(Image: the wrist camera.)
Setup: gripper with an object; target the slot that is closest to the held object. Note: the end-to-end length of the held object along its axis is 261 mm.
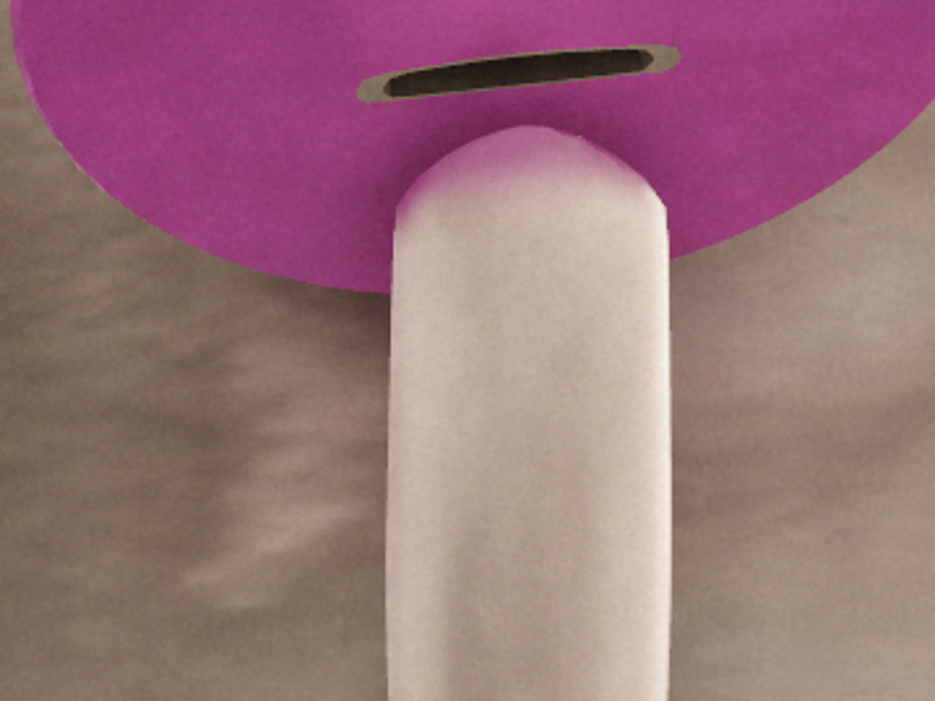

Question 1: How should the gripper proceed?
Swing the object's tail end 7° right and 11° closer to the camera, pivoting on its leading end. Then slide it straight in.
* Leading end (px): [528, 129]
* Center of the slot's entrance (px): [518, 70]
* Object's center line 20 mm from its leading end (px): [532, 446]
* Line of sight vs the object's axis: 66°
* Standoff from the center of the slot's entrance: 5 mm
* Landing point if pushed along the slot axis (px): [519, 68]
